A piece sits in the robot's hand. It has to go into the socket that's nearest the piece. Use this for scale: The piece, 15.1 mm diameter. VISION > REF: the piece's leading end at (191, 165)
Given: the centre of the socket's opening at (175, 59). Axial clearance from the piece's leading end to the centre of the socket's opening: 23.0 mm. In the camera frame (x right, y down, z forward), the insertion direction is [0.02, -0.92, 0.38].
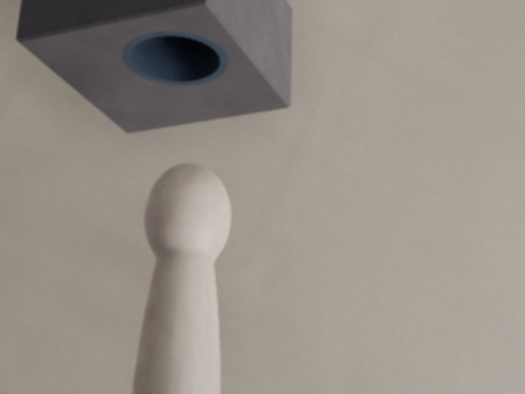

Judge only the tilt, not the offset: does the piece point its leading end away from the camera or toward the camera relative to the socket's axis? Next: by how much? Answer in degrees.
0.9° toward
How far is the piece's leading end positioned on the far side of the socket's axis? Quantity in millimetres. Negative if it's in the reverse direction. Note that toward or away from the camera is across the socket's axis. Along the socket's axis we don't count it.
-3
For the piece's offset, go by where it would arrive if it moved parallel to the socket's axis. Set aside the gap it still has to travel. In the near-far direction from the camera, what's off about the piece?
It's too near the camera.
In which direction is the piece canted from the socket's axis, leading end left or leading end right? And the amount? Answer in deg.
0.3° right
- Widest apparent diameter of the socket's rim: 90 px
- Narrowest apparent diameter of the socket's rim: 45 px
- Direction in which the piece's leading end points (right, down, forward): [0.03, -0.93, 0.37]
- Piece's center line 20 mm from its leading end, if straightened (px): (184, 272)
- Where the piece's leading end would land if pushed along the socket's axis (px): (197, 53)
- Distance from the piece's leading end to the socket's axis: 5 mm
